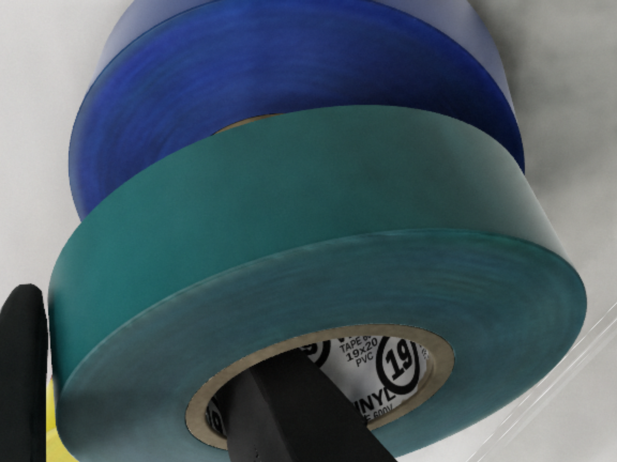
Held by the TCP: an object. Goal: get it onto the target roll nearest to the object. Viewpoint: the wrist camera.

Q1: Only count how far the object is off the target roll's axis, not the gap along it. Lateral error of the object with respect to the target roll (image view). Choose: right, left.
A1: Right
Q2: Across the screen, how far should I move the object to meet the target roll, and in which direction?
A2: 1.3 mm to the left
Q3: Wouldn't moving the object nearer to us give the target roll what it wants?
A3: No
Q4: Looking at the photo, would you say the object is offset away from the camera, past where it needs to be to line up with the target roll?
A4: No
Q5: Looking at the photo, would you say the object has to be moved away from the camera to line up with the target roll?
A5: Yes
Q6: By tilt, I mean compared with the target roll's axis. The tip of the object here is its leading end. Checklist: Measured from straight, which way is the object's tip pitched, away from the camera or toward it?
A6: The tip is pitched 8° toward the camera.
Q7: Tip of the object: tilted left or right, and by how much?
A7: Left by 16°
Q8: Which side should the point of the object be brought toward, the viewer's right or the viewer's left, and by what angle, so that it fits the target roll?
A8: The viewer's right, 16°
